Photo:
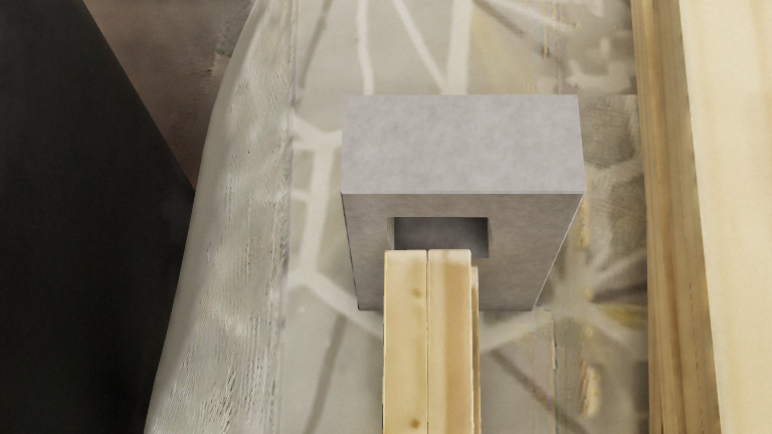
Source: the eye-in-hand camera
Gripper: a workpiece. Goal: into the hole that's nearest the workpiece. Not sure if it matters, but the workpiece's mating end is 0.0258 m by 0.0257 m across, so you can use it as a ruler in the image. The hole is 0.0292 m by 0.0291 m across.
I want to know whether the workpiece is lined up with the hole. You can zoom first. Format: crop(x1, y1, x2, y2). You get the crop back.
crop(240, 120, 550, 430)
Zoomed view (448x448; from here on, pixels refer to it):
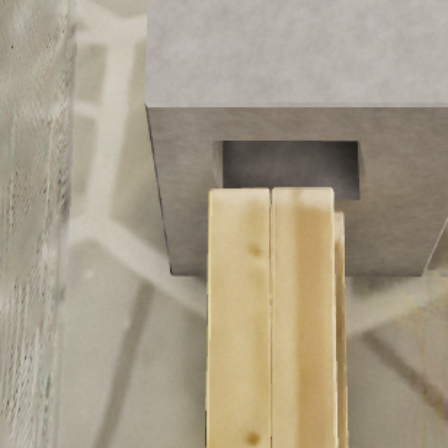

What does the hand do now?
Roll the workpiece 3° clockwise, as seen from its rear end. Shift the workpiece 2.4 mm right and 12.7 mm to the near side. Then guide it straight in.

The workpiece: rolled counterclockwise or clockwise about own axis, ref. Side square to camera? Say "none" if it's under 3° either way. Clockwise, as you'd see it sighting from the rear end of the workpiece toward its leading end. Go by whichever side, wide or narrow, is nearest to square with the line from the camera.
none
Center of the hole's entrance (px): (289, 171)
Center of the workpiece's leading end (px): (278, 209)
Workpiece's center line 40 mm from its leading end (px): (279, 413)
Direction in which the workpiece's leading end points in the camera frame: [0.01, -0.92, 0.39]
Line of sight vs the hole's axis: 68°
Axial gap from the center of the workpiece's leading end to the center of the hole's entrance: 2.7 mm
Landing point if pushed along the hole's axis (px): (277, 196)
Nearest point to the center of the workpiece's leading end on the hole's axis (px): (289, 185)
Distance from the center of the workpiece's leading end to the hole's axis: 12.9 mm
